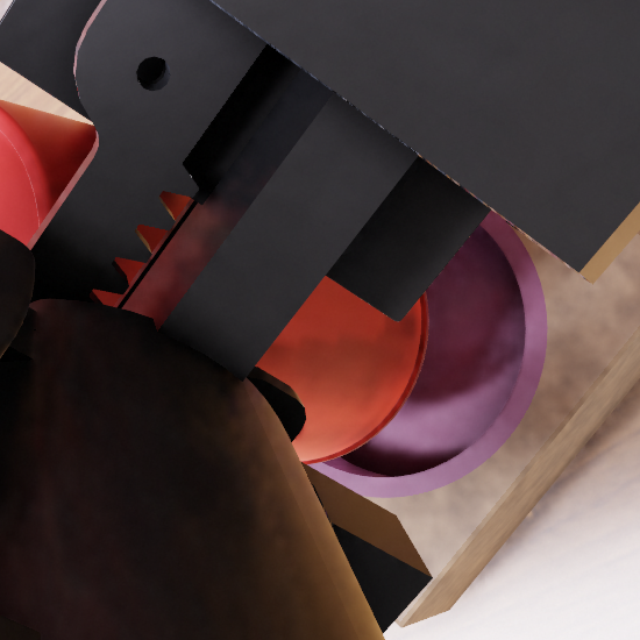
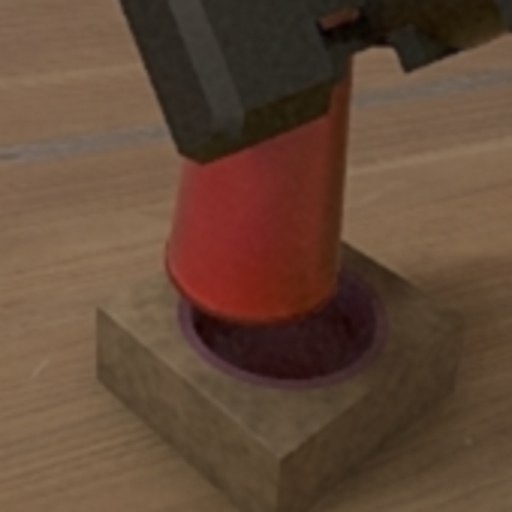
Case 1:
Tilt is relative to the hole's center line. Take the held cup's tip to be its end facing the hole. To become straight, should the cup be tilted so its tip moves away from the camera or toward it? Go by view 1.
It should be tilted so its tip moves toward the camera.
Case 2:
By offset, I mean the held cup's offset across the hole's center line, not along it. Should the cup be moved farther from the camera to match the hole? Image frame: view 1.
No
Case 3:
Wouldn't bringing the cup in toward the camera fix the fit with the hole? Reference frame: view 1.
Yes
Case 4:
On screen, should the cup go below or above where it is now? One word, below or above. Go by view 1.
above
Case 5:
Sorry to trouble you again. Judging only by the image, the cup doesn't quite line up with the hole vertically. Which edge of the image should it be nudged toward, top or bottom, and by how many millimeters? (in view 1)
Top, 4.8 mm
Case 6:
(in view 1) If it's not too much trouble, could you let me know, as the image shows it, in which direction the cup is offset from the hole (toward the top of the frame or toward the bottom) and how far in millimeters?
Toward the bottom of the frame, 4.8 mm
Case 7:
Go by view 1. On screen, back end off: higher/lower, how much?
Lower, 3°
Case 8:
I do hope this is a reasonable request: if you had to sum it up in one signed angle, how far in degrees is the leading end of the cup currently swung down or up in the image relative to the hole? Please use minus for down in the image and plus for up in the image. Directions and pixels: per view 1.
+3°
